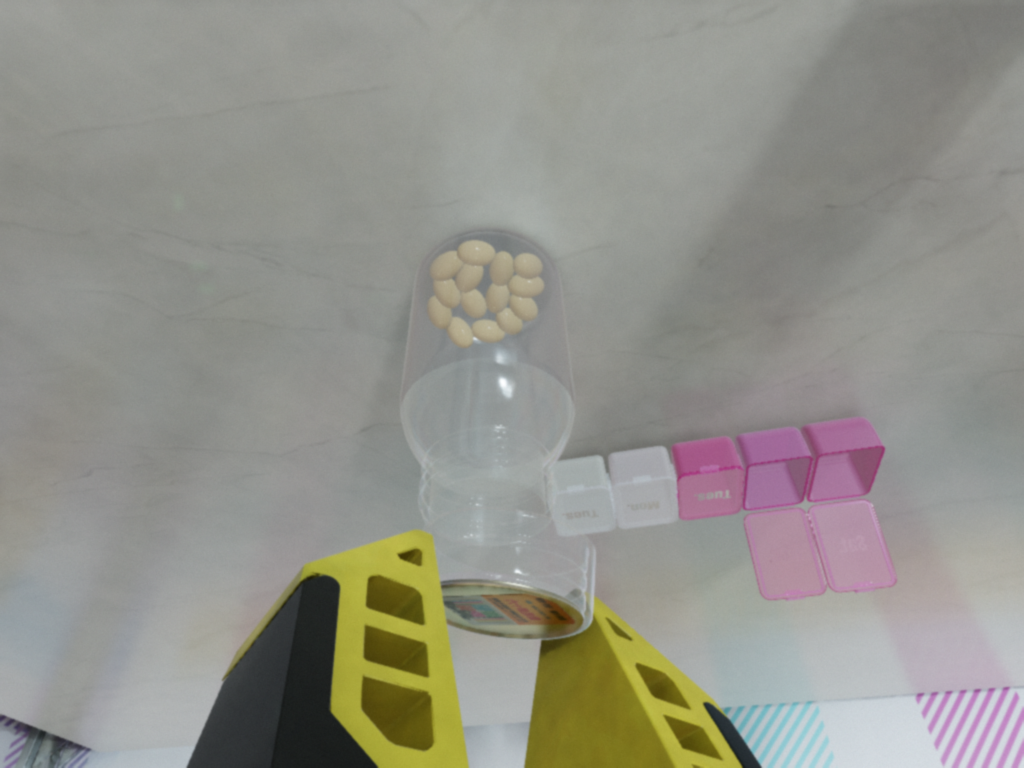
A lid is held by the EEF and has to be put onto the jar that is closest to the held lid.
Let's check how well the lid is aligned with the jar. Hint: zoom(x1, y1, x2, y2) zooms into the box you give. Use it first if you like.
zoom(330, 370, 650, 690)
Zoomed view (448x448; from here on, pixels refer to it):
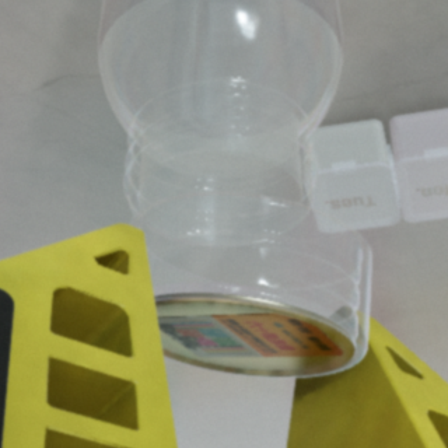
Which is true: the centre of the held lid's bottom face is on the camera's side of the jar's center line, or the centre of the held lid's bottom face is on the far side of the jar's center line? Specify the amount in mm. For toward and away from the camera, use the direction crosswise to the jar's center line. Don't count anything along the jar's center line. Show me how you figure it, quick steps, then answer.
Leading end at (249, 246), jar at (220, 202)
Gap along the axis ≈ 14.9 mm
Pushed straight on, it lands at (248, 167)
Its miss has a component of 35.2 px towards the camera
Scale that way ≈ 3.07 px/mm
Offset = 35.2 / 3.07 = 11.5 mm
Answer: 11.5 mm to the camera's side
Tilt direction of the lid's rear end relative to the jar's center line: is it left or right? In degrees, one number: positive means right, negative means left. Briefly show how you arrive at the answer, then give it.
Leading end at (249, 246)
10 mm back along its center line: (242, 308)
If it were straight, that would be at (251, 306)
The difference has a component of 9.1 px left
At about 6.56 px/mm, that's 9.1 / 6.56 = 1.4 mm
Its rear end leans asin(1.4 / 10) = 8° that way, so its leading end points right
Answer: -8
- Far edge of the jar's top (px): (222, 247)
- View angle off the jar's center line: 59°
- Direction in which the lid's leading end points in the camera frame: [0.12, -0.80, 0.59]
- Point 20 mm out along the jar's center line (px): (220, 308)
